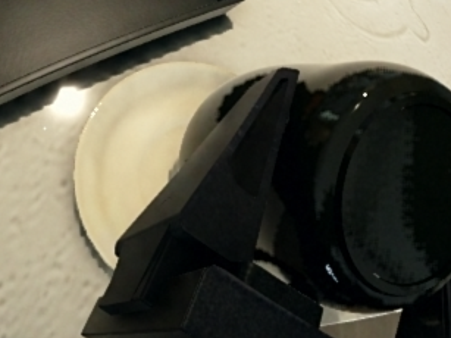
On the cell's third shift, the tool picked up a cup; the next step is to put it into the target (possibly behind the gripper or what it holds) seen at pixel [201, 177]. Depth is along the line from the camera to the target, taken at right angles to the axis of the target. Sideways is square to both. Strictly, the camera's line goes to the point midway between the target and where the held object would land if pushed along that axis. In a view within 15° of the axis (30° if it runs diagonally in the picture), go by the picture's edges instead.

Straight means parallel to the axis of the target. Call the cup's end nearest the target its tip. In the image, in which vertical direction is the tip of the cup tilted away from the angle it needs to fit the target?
Up
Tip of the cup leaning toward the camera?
No
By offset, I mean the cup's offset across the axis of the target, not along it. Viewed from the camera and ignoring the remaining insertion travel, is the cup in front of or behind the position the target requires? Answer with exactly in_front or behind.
behind
